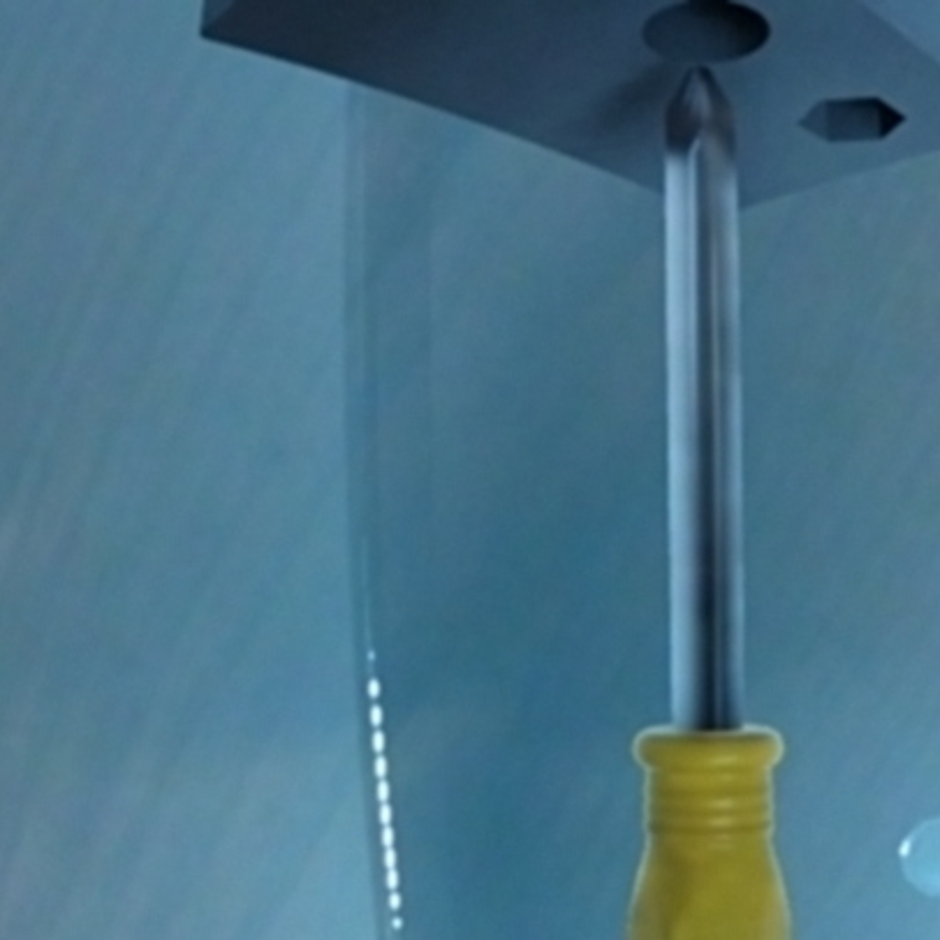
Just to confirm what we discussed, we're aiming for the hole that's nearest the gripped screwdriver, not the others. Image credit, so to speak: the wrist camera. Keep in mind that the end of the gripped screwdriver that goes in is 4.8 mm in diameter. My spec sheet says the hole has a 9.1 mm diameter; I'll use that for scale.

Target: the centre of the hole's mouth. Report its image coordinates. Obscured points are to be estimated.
(705, 32)
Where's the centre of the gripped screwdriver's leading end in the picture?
(699, 67)
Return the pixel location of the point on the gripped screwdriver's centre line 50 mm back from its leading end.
(709, 754)
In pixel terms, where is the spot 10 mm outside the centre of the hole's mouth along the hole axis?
(710, 147)
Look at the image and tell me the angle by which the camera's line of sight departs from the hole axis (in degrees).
57°
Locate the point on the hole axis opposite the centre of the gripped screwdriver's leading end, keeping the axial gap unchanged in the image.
(707, 65)
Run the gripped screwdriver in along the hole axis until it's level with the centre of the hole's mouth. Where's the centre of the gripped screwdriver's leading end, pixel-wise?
(698, 34)
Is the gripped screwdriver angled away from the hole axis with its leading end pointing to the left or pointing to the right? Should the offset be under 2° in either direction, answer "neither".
neither
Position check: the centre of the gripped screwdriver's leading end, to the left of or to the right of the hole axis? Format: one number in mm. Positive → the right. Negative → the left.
-1
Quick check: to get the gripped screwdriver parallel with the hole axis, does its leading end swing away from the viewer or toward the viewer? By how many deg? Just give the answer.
away, 5°
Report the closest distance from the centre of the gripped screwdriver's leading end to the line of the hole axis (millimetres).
1 mm
